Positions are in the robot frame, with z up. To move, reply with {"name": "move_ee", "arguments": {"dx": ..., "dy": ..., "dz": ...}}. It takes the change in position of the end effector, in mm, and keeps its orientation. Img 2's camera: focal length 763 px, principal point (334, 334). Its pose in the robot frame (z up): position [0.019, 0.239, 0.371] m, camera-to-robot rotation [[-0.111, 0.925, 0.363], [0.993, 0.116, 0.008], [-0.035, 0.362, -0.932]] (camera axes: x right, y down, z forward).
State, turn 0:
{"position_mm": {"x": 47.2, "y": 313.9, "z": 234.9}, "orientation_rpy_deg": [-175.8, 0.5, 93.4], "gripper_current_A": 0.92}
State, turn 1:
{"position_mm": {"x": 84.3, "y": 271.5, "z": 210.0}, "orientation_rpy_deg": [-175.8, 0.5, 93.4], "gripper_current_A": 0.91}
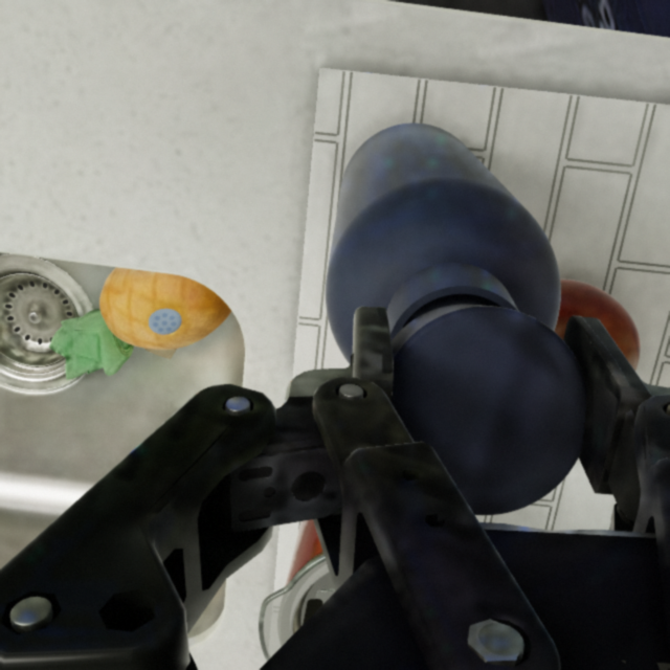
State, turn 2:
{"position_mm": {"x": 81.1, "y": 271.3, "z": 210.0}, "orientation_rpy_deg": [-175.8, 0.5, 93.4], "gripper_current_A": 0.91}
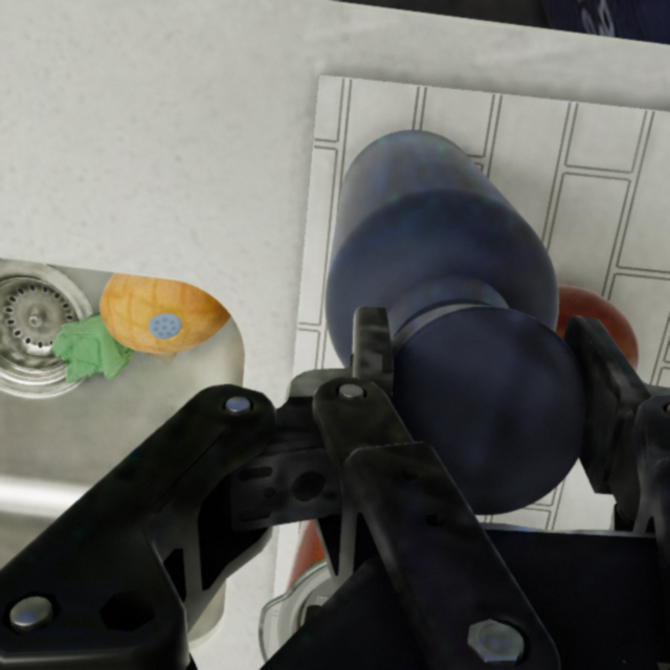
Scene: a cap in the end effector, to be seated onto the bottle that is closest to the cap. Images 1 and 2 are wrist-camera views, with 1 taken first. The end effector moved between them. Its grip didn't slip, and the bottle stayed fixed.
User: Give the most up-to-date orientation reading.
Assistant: [-175.8, 0.5, 93.4]
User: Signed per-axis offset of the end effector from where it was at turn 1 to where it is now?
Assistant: {"x": -3.2, "y": -0.2, "z": 0.0}
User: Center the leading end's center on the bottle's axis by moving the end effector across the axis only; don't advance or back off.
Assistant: {"name": "move_ee", "arguments": {"dx": -0.4, "dy": 0.4, "dz": 0.0}}
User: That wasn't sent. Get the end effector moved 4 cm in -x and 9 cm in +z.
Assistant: {"name": "move_ee", "arguments": {"dx": -40.0, "dy": 0.0, "dz": 90.0}}
